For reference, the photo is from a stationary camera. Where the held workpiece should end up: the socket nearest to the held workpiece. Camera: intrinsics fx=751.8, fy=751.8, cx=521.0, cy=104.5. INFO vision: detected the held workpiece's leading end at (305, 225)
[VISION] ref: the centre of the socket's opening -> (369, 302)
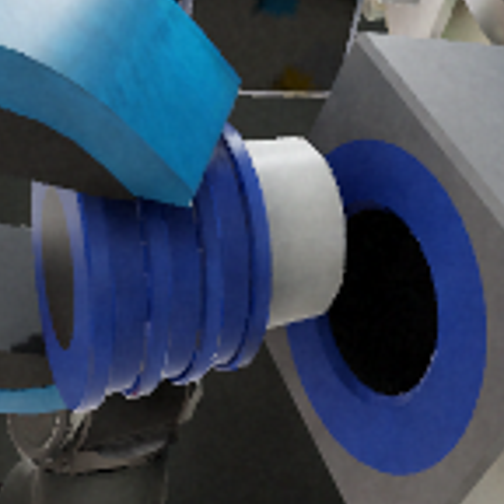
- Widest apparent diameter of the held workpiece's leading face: 178 px
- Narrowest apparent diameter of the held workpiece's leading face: 76 px
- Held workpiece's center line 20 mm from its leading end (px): (191, 244)
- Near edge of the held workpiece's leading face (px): (346, 214)
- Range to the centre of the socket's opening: 14.0 cm
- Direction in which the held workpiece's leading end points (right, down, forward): [0.75, -0.05, 0.66]
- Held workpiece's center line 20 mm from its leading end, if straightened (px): (197, 239)

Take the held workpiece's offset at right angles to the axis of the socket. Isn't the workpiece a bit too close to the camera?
No

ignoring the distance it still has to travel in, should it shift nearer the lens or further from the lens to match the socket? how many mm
nearer the lens, 7.5 mm

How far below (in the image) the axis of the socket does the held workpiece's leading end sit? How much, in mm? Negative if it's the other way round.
-15.4

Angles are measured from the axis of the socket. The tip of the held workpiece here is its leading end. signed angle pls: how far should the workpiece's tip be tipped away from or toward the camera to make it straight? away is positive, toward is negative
+8°
